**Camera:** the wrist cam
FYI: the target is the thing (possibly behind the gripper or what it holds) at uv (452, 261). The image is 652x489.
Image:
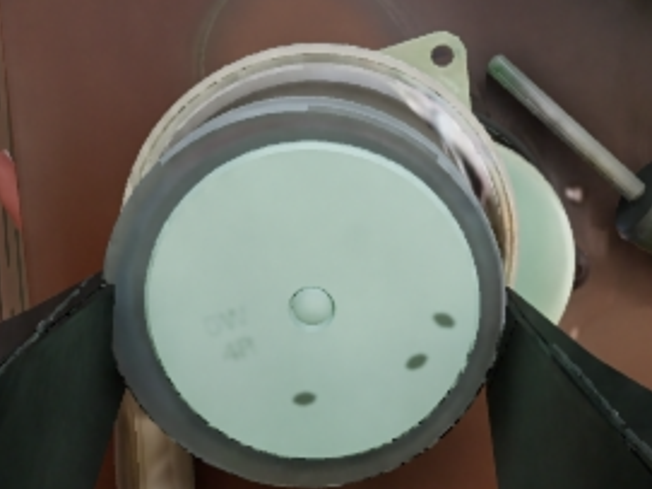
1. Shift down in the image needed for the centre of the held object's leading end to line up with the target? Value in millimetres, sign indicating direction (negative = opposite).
7

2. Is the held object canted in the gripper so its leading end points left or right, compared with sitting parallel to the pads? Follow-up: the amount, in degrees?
0°

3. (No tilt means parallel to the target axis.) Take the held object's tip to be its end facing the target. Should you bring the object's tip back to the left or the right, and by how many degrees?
The left, 3°

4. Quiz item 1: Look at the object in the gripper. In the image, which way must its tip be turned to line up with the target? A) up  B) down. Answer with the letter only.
B

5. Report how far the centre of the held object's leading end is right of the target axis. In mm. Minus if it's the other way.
-29

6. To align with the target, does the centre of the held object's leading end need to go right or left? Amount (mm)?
Right, 29 mm

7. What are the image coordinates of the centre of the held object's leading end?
(321, 237)

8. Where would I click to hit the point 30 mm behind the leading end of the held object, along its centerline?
(312, 296)

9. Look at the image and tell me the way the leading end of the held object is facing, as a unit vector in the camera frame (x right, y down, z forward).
[0.01, -0.18, 0.98]

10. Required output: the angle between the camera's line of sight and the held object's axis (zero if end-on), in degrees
18°

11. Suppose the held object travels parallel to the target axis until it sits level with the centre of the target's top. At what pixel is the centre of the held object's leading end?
(321, 228)

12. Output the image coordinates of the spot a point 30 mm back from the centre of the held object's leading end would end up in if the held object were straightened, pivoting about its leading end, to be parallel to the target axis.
(320, 256)
